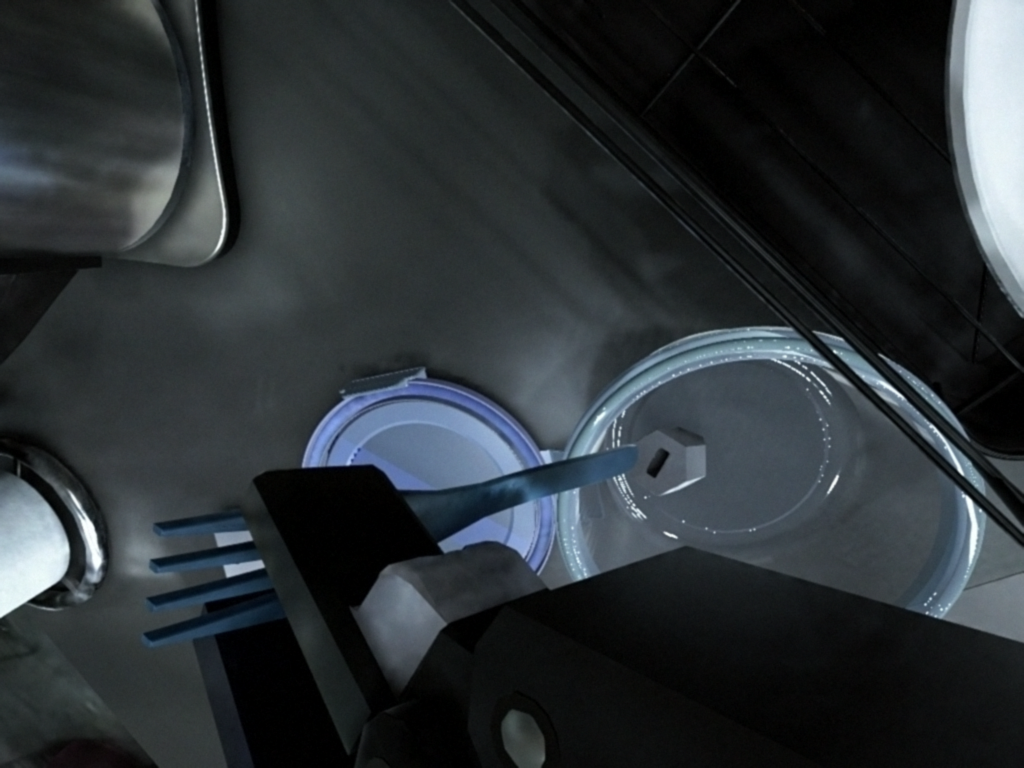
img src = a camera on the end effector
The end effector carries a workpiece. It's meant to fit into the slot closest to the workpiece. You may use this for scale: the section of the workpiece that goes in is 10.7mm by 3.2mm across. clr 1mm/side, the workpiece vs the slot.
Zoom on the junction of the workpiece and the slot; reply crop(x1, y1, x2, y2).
crop(590, 400, 690, 500)
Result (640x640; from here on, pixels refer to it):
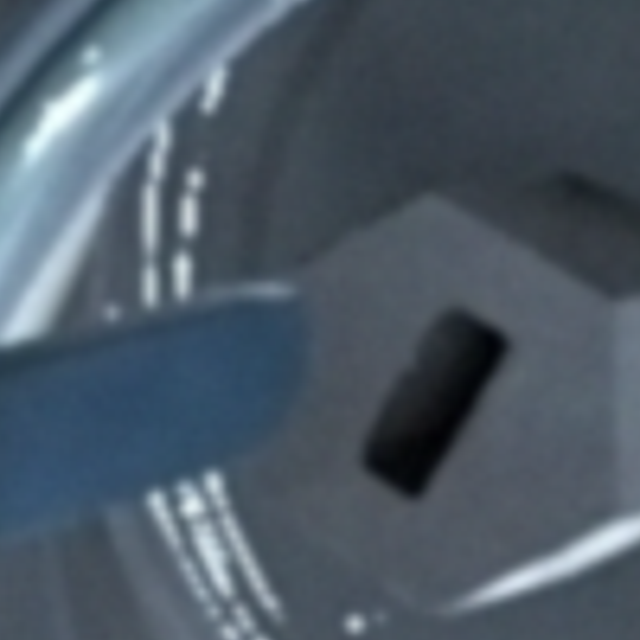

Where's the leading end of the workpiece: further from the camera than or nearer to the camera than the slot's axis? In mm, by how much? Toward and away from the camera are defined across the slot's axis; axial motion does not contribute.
further, 0.5 mm

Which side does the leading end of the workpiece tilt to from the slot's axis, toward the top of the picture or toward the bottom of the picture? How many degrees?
up, 3°

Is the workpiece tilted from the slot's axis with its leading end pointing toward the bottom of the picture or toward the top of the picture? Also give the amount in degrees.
up, 3°

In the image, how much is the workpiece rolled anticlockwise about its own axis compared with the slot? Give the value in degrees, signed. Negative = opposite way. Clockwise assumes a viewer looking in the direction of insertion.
+15

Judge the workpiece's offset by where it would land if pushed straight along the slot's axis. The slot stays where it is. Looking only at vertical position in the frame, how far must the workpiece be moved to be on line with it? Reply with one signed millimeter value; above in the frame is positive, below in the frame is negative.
-3.9 mm

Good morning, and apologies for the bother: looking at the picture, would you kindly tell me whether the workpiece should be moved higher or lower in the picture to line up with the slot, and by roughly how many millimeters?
Lower, by 3.9 mm

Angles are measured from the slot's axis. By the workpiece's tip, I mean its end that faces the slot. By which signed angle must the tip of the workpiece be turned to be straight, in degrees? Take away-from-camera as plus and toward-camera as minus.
+2°

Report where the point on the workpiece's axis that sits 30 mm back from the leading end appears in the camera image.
(79, 415)

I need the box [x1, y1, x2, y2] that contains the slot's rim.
[362, 308, 507, 496]

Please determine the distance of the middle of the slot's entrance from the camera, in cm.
23.8 cm

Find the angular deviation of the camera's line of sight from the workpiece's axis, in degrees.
22°

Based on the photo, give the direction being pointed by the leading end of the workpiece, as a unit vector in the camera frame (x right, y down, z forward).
[0.56, 0.01, 0.83]

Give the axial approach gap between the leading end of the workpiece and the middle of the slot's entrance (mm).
24.0 mm

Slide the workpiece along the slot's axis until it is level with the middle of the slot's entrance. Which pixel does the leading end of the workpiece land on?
(413, 342)

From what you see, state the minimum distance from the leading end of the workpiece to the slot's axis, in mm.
4.0 mm
